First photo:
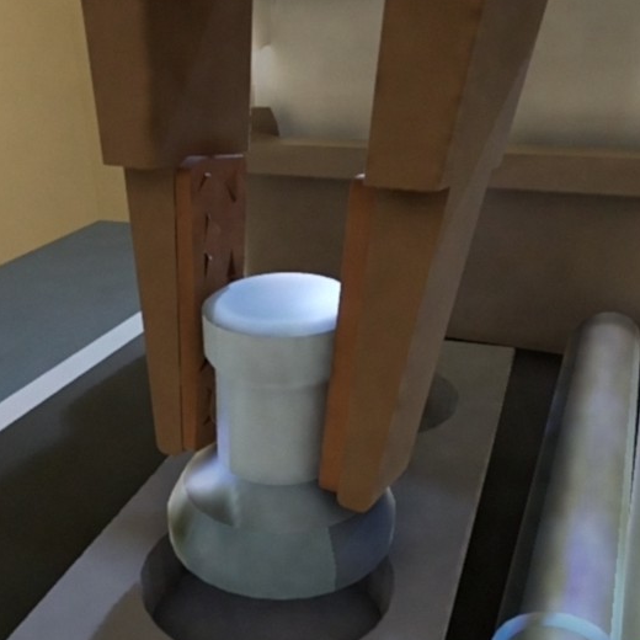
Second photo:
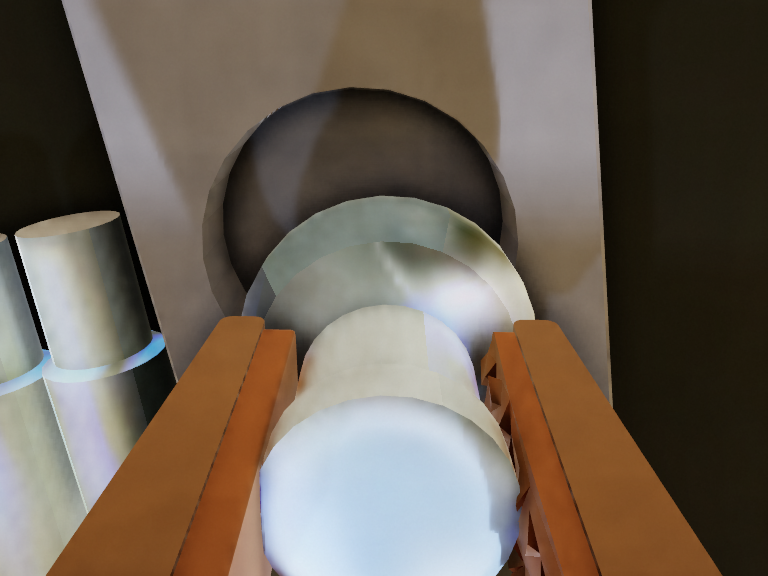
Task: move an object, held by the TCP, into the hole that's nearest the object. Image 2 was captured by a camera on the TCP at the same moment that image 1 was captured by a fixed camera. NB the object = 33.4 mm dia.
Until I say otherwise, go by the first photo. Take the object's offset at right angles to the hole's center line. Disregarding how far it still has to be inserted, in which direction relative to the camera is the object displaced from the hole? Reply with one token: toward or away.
away
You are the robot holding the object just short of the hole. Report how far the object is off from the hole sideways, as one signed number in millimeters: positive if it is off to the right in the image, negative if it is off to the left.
+2.1 mm
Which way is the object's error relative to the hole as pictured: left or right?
Right
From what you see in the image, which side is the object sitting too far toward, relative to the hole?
The right
